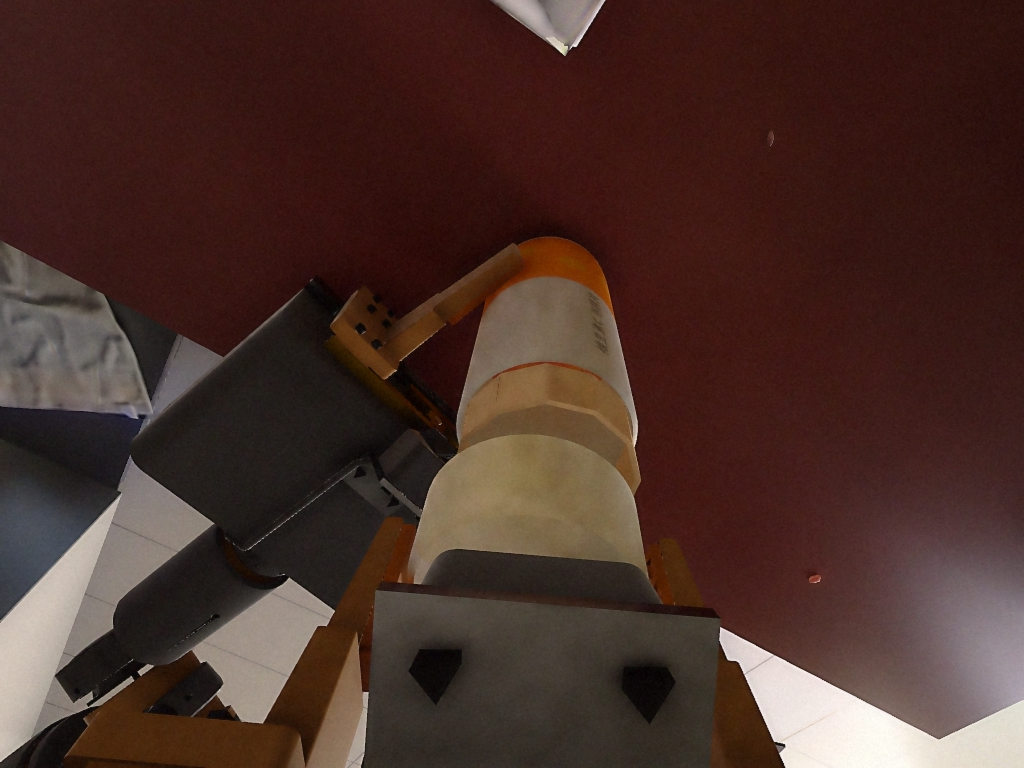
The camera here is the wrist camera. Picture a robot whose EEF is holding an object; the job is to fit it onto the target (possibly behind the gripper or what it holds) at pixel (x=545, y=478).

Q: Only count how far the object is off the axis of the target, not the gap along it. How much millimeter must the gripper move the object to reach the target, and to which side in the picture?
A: 3.6 mm to the right
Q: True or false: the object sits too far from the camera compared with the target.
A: True
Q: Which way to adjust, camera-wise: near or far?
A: Near.
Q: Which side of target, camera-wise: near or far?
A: Far.
